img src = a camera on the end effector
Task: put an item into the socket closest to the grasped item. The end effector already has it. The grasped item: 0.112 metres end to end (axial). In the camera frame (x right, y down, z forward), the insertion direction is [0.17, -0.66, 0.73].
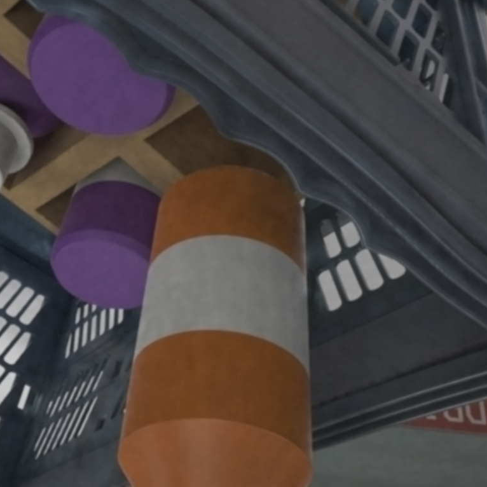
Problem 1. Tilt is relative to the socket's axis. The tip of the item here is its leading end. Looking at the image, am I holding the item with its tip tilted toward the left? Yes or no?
Yes
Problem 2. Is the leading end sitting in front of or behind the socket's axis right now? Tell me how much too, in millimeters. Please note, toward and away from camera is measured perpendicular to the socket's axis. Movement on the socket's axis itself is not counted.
6.7 mm in front
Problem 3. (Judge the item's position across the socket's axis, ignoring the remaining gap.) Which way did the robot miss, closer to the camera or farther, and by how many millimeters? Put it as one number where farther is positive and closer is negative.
-6.7 mm
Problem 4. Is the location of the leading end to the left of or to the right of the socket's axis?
left
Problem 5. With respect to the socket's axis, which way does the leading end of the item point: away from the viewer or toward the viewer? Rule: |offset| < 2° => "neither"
neither
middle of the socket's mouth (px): (244, 152)
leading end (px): (231, 212)
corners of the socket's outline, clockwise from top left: (143, 138), (254, 66), (349, 166), (236, 222)
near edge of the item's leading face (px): (239, 162)
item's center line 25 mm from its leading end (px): (226, 284)
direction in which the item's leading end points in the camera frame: [0.10, -0.68, 0.73]
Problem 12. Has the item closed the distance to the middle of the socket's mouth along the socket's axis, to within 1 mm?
no
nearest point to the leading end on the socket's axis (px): (232, 229)
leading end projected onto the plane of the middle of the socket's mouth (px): (243, 135)
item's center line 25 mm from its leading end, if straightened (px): (219, 283)
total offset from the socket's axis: 6.8 mm
